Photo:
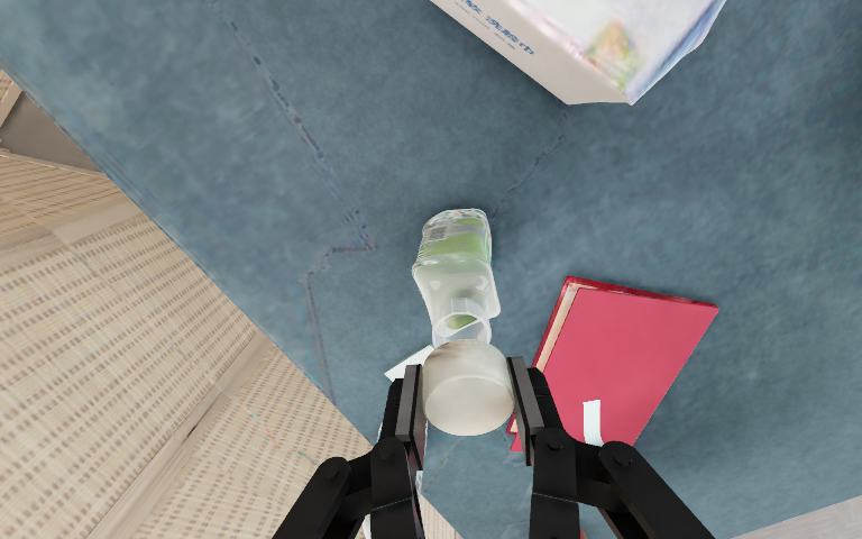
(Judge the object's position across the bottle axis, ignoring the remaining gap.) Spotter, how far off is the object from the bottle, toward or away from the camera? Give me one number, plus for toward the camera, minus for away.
+7 mm
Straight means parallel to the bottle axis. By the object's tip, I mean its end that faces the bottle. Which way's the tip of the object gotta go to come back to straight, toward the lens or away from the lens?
Away
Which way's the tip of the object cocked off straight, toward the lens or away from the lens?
Toward
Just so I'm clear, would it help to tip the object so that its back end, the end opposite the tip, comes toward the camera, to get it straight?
Yes
